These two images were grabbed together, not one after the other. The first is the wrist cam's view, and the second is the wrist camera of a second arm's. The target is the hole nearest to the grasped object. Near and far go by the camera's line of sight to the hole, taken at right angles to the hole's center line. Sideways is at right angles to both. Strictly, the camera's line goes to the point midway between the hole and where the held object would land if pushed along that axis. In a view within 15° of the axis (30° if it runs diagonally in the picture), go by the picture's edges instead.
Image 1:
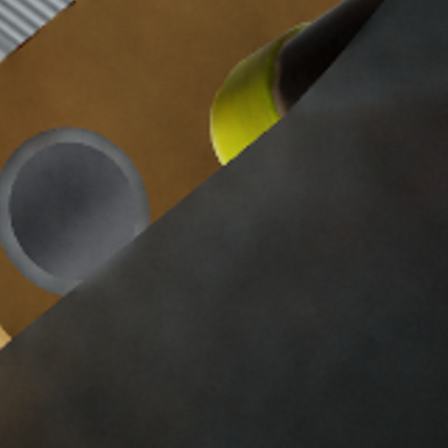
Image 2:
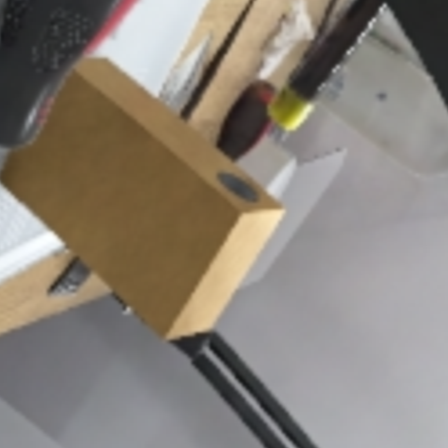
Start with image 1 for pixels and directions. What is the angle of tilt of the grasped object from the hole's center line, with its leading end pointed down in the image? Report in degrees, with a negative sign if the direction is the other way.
0
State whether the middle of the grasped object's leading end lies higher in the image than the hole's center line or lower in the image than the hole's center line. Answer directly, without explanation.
lower
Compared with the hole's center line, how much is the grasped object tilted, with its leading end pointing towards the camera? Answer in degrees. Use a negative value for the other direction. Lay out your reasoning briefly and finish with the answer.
If it were straight, the grasped object would be seen about 40° from end-on
It's seen about 31° from end-on
Its rear end leans 40 - 31 = 9° towards the camera, so its leading end points away from the camera
Answer: -9
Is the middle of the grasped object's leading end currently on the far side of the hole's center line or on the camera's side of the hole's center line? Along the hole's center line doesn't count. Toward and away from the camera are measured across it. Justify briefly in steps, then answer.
Image 1: leading end at (262, 130), hole at (74, 209)
Image 2: leading end at (279, 119), hole at (238, 186)
Let g be the gap along the axis, d the offset away from image 1's camera, and s the offset downward in image 1
s ≈ 3.2 mm
In image 1 it looks 14.1 mm out along the axis: 0.54 g + 0.84 d - 0.02 s = 14.1
In image 2 it looks 23.3 mm out along the axis: 0.94 g + 0.2 d + 0.28 s = 23.3
Solving: g = 23.5 mm, d = 1.8 mm
Answer: far side
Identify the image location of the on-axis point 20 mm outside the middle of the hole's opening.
(201, 122)
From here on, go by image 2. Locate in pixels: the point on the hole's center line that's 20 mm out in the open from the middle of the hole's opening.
(270, 131)
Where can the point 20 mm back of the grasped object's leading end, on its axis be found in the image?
(319, 69)
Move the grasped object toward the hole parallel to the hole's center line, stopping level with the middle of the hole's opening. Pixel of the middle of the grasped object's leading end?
(241, 184)
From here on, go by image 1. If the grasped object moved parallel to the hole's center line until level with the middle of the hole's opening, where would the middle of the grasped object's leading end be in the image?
(108, 231)
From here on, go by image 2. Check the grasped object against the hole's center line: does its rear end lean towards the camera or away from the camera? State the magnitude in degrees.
5° towards
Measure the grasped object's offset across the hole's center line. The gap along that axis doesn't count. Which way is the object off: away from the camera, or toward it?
away
